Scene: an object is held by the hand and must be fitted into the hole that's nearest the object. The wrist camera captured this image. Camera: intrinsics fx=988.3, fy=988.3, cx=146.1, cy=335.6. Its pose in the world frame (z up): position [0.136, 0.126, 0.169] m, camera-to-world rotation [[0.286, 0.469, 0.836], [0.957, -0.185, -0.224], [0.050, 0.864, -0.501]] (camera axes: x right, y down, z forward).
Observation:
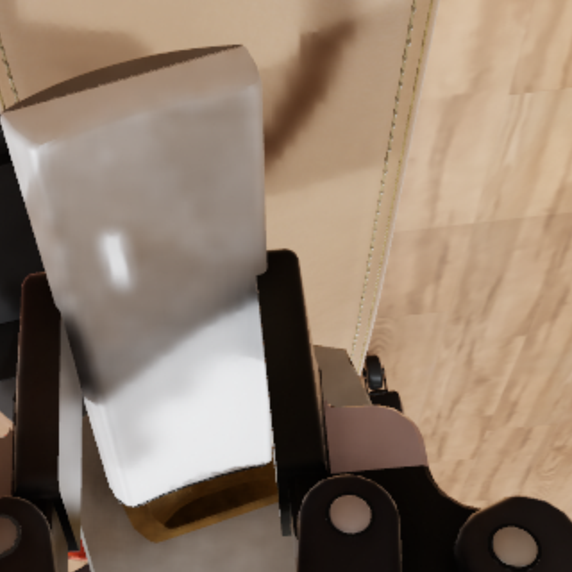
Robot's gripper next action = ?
Swing the object's rear end 8° toward the camera, pivoting on its leading end. Shift the object 7 mm right. Then slide it straight in.

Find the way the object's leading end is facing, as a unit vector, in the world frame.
[0.97, -0.18, 0.14]

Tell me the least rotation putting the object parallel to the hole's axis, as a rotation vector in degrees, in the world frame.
[2, 8, -1]

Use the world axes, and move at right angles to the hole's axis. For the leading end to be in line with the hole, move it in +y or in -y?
+y

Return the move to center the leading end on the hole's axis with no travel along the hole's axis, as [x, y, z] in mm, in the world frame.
[1.4, 7.3, -1.0]
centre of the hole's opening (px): (231, 474)
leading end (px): (192, 470)
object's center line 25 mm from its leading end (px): (180, 397)
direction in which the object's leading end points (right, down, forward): [0.12, 0.61, 0.79]
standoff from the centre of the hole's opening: 6 mm
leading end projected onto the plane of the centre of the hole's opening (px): (194, 482)
